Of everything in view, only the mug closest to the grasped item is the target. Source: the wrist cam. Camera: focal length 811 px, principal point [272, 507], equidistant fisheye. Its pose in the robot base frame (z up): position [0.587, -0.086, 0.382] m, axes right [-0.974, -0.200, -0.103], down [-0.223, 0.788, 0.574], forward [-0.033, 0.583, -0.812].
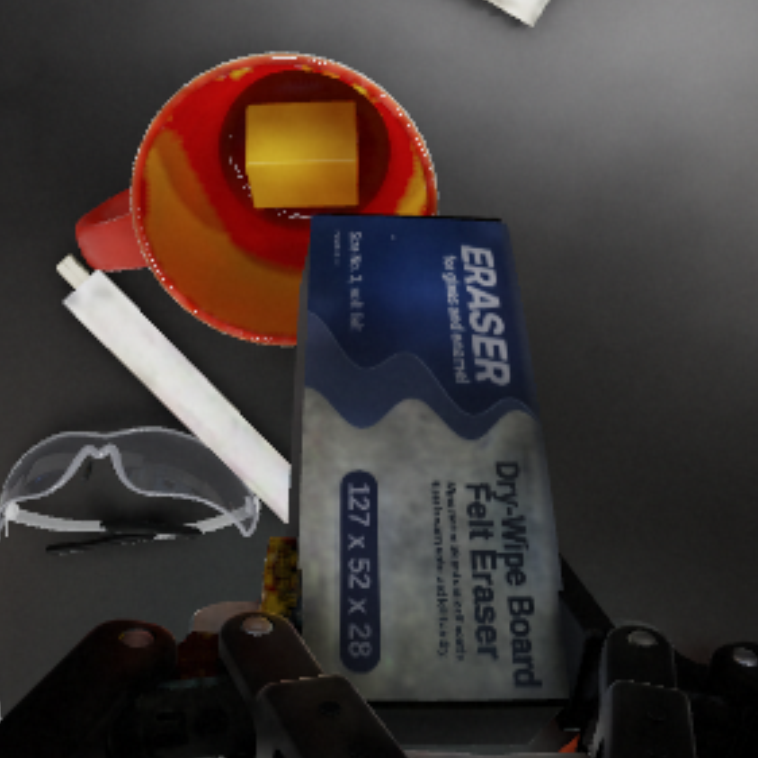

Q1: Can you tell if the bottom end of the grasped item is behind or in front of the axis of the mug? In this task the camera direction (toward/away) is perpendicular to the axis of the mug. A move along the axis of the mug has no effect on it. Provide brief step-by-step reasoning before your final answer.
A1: Leading end at [397, 252], mug at [281, 206]
Gap along the axis ≈ 14.7 mm
Pushed straight in, it lands at [396, 238]
Its miss has a component of 18.2 px away from the viewer
Scale that way ≈ 3.29 px/mm
Offset = 18.2 / 3.29 = 5.5 mm
Answer: behind

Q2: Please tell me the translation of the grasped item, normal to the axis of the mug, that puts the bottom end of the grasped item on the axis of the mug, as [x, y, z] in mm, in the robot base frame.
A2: [34.2, -1.2, 0.0]

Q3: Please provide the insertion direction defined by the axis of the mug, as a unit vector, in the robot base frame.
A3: [0.00, 0.00, -1.00]

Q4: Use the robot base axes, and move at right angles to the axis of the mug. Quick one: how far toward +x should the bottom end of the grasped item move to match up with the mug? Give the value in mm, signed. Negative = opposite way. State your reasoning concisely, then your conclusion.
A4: Move to the right ≈ -33.8 mm, along [-0.99, -0.13, 0.00]
Move away from the viewer ≈ -5.5 mm, along [-0.13, 0.99, 0.00]
x: -33.8 × -0.99 + -5.5 × -0.13 = 34.2 mm
Answer: +34.2

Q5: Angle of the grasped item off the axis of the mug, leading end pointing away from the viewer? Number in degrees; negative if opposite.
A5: -24

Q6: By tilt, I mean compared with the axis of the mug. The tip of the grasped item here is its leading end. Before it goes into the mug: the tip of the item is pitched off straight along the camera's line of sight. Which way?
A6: Toward the lens

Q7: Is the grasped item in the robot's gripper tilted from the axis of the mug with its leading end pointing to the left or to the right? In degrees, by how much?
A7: left, 6°

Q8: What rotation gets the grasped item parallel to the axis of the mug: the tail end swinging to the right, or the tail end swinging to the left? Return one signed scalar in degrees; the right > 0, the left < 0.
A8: -6

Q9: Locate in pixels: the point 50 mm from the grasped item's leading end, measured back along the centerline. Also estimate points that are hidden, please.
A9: [414, 395]

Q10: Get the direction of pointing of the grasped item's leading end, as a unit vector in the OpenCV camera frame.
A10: [0.02, -0.86, 0.51]
